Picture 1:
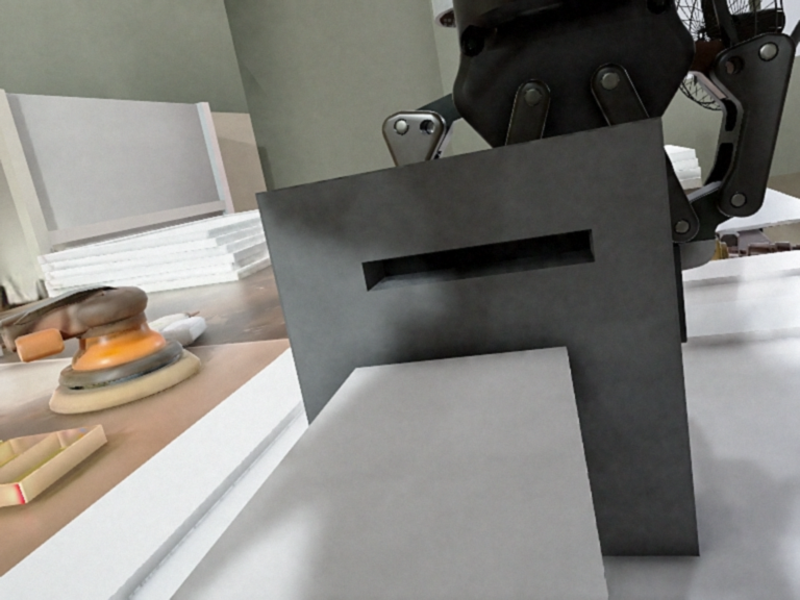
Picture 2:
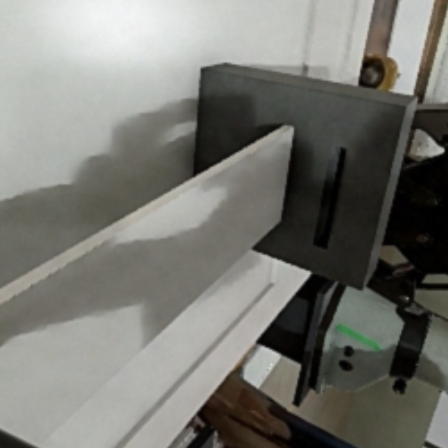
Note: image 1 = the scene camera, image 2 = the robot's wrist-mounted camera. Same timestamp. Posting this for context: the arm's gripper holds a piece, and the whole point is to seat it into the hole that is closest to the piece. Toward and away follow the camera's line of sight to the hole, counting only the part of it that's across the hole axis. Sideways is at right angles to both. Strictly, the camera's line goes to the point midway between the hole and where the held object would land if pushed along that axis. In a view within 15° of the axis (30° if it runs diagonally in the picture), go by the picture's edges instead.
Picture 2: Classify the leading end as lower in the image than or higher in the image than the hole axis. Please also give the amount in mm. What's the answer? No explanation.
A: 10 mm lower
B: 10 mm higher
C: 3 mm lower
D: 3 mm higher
B

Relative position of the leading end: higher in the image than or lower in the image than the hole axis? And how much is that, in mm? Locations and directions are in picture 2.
higher, 10 mm

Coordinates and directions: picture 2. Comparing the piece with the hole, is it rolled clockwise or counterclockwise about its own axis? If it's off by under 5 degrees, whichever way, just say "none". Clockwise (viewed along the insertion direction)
none

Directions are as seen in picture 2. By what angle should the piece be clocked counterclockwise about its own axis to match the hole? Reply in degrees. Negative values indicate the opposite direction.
+0.1

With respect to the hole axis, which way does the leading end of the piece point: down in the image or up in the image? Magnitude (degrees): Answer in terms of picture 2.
up, 1.7 degrees

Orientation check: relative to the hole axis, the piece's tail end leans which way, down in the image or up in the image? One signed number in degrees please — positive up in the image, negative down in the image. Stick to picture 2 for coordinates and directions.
-1.7

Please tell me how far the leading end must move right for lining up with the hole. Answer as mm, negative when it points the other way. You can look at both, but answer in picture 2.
+25

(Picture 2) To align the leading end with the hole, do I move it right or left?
right

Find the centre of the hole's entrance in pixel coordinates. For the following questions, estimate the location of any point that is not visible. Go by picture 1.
(473, 262)

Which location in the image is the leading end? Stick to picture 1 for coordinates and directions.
(457, 366)

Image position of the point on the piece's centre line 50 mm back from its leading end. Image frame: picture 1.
(423, 465)

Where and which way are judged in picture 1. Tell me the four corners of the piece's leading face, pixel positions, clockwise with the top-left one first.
(355, 367), (566, 346), (568, 365), (359, 385)

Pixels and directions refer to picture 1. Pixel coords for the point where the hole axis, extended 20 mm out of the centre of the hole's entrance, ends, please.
(461, 279)

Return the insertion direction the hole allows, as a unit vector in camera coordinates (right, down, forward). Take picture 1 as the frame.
[0.24, -0.25, 0.94]

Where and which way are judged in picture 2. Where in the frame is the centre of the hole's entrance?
(329, 199)

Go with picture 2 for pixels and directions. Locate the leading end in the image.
(282, 174)

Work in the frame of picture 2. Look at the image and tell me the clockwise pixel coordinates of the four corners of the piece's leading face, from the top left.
(285, 124), (294, 126), (280, 220), (272, 218)

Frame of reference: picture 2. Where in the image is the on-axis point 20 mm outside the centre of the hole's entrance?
(315, 212)

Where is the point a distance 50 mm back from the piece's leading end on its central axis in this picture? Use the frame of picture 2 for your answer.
(237, 209)

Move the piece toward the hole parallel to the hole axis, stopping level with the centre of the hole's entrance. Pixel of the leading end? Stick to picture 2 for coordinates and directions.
(285, 172)

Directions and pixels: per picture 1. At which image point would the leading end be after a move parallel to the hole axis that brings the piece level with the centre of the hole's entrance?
(459, 362)
